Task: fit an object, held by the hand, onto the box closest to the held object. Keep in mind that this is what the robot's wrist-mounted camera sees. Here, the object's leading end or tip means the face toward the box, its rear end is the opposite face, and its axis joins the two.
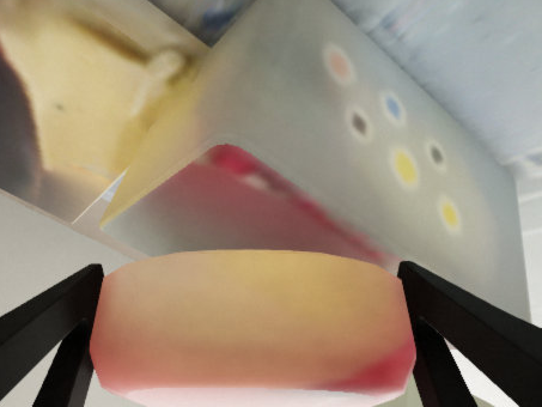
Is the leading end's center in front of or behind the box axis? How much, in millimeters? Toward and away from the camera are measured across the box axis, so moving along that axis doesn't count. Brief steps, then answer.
Leading end at (250, 323), box at (297, 285)
Gap along the axis ≈ 17.2 mm
Pushed straight on, it lands at (261, 280)
Its miss has a component of 5.1 px away from the viewer
Scale that way ≈ 0.89 px/mm
Offset = 5.1 / 0.89 = 5.7 mm
Answer: 5.7 mm behind

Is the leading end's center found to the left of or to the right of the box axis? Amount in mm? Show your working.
Leading end at (250, 323), box at (297, 285)
Gap along the axis ≈ 17.2 mm
Pushed straight on, it lands at (261, 280)
Its miss has a component of 36.2 px to the left
Scale that way ≈ 2.59 px/mm
Offset = 36.2 / 2.59 = 14.0 mm
Answer: 14.0 mm left

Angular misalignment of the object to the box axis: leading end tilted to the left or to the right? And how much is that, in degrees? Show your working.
Leading end at (250, 323)
20 mm back along its center line: (250, 382)
If it were straight, that would be at (235, 379)
The difference has a component of 14.8 px to the right
At about 2.88 px/mm, that's 14.8 / 2.88 = 5.1 mm
Its rear end leans asin(5.1 / 20) = 15° that way, so its leading end points to the left
Answer: 15° left

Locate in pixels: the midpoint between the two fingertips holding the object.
(249, 280)

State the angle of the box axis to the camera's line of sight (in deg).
70

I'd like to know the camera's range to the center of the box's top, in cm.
16.1 cm

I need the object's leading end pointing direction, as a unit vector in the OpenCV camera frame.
[0.02, -0.83, 0.55]

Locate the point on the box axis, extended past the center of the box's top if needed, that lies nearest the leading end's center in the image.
(288, 330)
